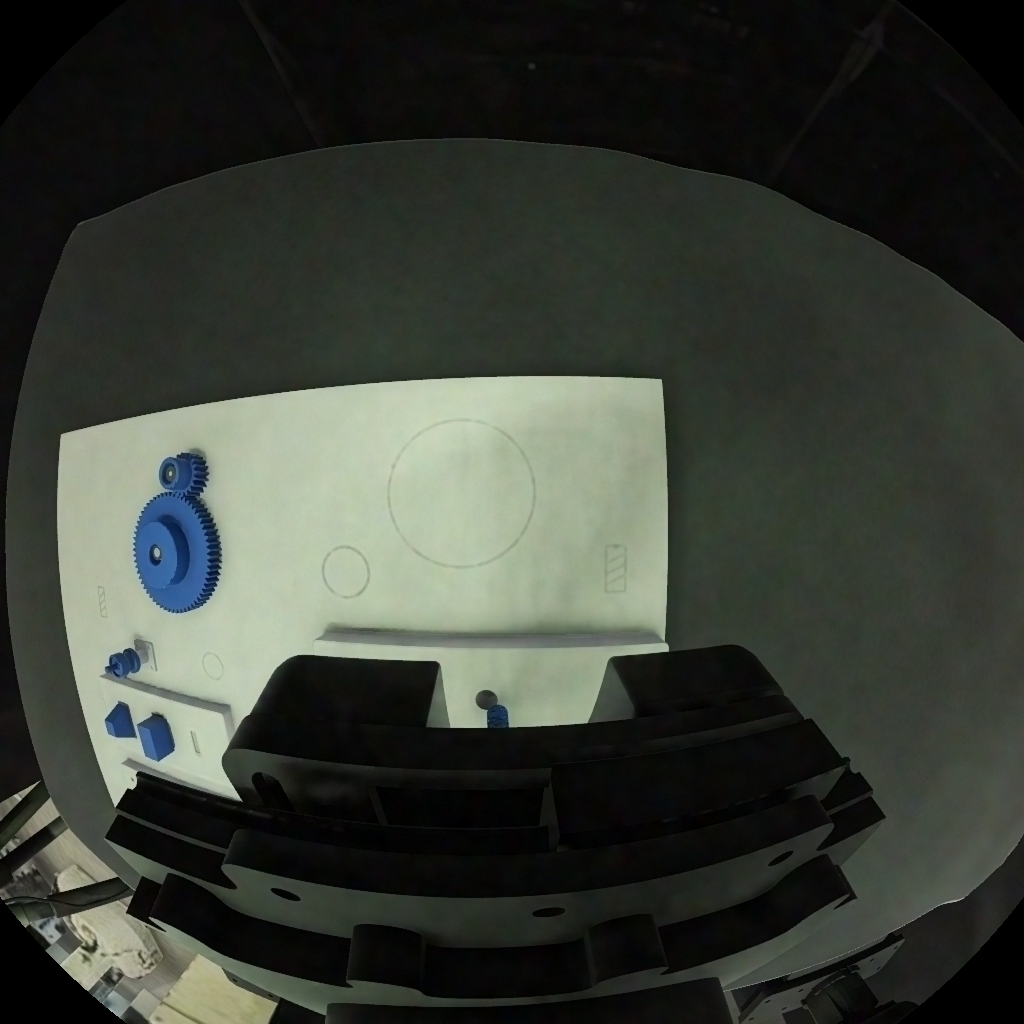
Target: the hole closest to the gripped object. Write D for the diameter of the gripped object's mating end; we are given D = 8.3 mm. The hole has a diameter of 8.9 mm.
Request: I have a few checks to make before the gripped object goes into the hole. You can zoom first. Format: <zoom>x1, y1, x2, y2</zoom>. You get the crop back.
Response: <zoom>430, 650, 530, 750</zoom>
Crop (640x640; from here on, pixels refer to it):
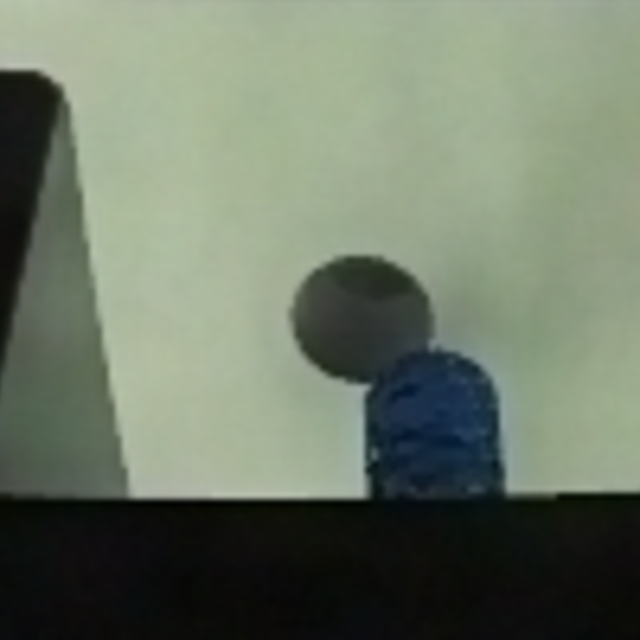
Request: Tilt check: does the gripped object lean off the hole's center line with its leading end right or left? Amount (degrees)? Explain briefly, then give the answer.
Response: Leading end at (430, 399)
10 mm back along its center line: (434, 484)
If it were straight, that would be at (420, 470)
The difference has a component of 15.7 px right
At about 17.0 px/mm, that's 15.7 / 17.0 = 0.9 mm
Its rear end leans asin(0.9 / 10) = 5° that way, so its leading end points left
Final answer: left, 5 degrees
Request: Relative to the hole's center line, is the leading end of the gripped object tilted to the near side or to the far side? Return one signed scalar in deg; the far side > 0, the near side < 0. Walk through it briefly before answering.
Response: If it were straight, the gripped object would be seen about 26° from end-on
It's seen about 31° from end-on
Its rear end leans 31 - 26 = 5° to the far side, so its leading end points to the near side
Final answer: -5
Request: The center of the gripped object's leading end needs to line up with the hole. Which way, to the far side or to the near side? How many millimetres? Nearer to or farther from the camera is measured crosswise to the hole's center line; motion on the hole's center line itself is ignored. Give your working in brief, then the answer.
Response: Leading end at (430, 399), hole at (361, 321)
Gap along the axis ≈ 5.4 mm
Pushed straight in, it lands at (435, 364)
Its miss has a component of 30.5 px to the far side
Scale that way ≈ 13.78 px/mm
Offset = 30.5 / 13.78 = 2.2 mm
Final answer: near side, 2.2 mm
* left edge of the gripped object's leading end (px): (363, 391)
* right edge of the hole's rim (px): (432, 332)
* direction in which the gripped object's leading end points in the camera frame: [-0.05, -0.09, 0.99]
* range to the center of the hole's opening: 18.5 cm
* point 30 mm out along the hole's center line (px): (317, 540)
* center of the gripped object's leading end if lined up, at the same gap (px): (354, 355)
